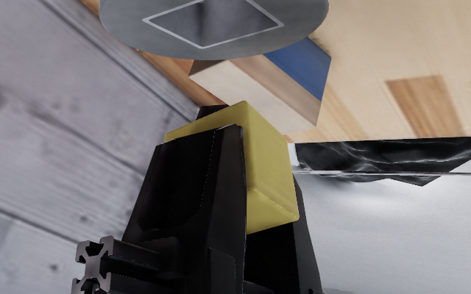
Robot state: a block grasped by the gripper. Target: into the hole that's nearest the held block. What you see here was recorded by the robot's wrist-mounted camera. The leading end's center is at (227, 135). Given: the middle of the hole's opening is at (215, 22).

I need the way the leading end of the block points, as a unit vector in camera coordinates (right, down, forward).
[-0.08, -0.86, 0.51]

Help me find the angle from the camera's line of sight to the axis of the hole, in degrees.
66

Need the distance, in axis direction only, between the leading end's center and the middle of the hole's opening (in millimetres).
37.4

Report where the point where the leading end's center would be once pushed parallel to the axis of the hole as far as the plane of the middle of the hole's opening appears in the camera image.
(221, 23)

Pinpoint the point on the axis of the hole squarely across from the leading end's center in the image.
(220, 135)

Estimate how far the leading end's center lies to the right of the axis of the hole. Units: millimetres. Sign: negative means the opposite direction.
2.1

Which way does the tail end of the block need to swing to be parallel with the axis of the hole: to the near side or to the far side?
Far side

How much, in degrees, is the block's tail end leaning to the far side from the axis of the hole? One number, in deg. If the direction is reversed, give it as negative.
-22

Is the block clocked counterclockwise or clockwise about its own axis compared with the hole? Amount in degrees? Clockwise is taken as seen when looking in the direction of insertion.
2° clockwise

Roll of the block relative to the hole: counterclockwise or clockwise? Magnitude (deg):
2° clockwise

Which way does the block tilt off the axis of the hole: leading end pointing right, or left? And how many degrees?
2° left

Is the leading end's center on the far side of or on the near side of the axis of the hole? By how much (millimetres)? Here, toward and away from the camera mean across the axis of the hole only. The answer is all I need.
0.8 mm to the far side

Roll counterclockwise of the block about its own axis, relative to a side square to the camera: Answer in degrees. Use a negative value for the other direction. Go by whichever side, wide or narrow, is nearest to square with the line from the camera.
30
